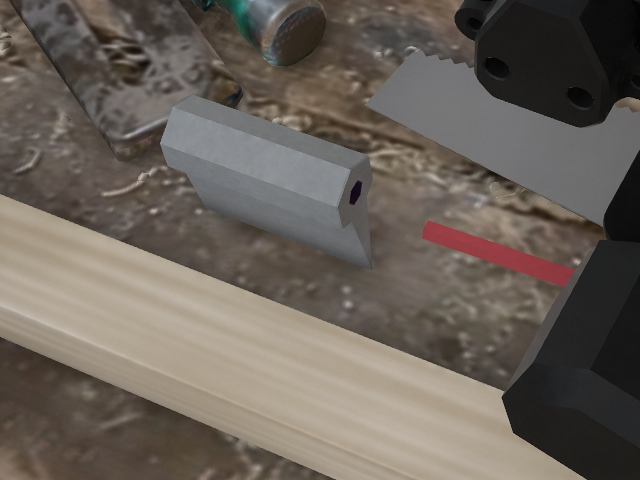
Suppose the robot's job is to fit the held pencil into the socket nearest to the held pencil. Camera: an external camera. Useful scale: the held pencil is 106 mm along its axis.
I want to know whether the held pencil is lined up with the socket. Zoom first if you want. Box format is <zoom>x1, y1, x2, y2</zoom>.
<zoom>300, 60, 570, 330</zoom>
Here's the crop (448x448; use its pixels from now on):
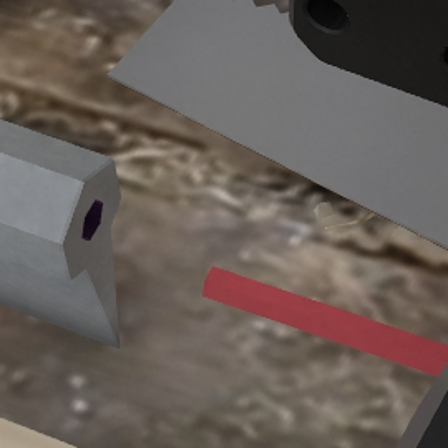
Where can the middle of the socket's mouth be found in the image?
(92, 220)
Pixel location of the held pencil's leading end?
(210, 282)
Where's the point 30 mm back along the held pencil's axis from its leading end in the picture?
(378, 339)
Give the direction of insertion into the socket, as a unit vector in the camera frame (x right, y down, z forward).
[-0.87, -0.32, 0.37]
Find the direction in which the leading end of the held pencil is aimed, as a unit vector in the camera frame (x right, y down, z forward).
[-0.88, -0.31, 0.37]
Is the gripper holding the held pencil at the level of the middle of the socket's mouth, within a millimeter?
No
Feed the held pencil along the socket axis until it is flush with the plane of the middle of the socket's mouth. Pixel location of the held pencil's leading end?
(91, 239)
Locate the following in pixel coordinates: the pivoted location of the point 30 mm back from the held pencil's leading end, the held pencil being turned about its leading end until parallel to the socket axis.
(377, 342)
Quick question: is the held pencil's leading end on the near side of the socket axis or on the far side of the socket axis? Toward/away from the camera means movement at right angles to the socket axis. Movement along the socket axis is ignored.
Far side
